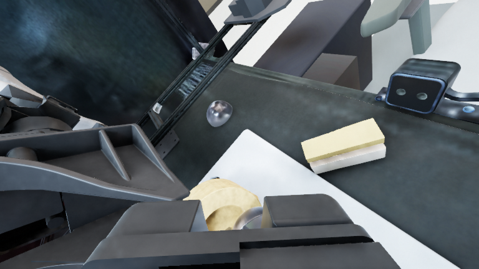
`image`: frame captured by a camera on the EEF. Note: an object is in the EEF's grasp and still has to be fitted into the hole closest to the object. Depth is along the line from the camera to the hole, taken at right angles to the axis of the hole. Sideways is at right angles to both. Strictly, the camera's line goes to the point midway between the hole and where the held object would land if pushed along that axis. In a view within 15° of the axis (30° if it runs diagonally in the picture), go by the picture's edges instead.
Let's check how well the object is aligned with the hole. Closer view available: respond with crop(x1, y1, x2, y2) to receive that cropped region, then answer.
crop(170, 99, 340, 269)
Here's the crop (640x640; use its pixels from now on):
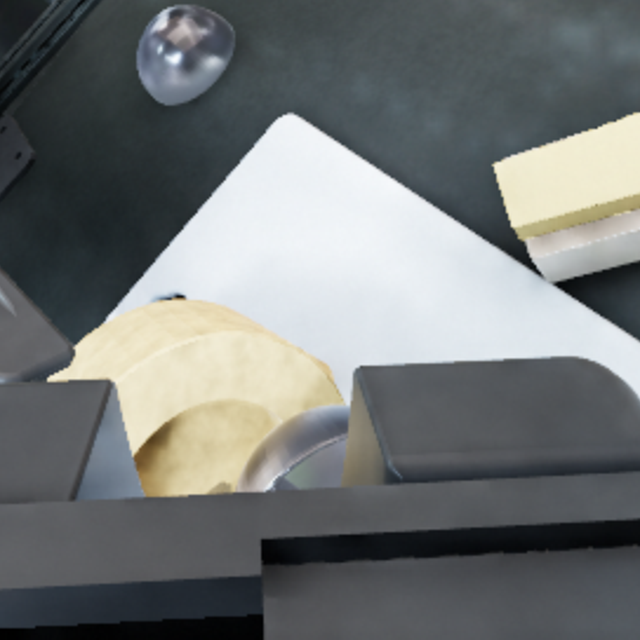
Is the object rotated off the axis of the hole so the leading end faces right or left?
right
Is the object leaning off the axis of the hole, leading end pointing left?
no
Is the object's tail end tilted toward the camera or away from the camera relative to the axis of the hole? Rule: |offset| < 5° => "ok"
away
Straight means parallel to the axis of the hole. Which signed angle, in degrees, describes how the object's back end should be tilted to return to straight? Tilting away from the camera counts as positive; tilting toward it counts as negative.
-7.4°
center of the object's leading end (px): (303, 449)
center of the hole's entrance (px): (214, 504)
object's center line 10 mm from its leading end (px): (319, 479)
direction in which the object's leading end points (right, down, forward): [-0.33, -0.26, 0.91]
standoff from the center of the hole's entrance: 11.8 mm
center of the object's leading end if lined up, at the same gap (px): (233, 530)
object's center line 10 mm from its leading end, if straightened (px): (324, 468)
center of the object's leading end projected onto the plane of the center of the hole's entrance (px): (280, 430)
